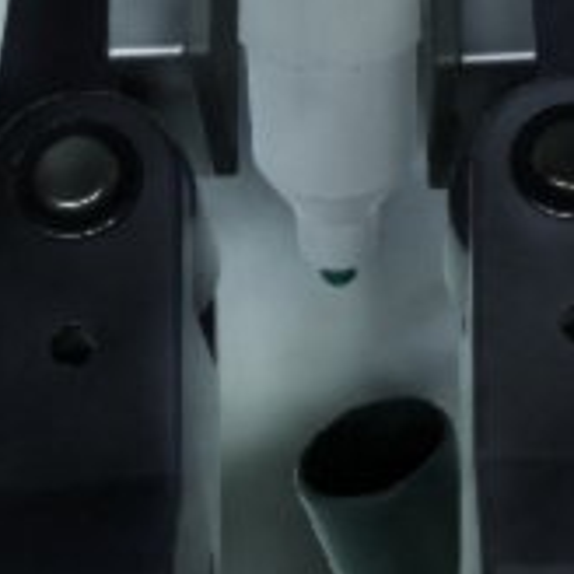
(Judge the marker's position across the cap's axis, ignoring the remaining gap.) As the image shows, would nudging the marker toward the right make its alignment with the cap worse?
Yes

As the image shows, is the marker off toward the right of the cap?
Yes

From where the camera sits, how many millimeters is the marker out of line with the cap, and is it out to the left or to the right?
3 mm, to the right

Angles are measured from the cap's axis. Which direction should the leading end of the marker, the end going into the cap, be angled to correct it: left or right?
right

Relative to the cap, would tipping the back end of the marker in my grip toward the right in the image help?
No

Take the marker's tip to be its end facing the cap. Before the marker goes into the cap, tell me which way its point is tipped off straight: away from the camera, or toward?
Away

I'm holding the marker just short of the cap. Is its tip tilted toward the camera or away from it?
Away from the camera.

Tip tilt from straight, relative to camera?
16° away from the camera.

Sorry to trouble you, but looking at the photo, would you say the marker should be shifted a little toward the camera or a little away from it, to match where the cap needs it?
toward

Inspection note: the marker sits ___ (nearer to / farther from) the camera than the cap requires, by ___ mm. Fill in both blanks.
Farther from, 1 mm

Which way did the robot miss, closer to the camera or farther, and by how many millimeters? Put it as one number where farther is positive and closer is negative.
+1 mm
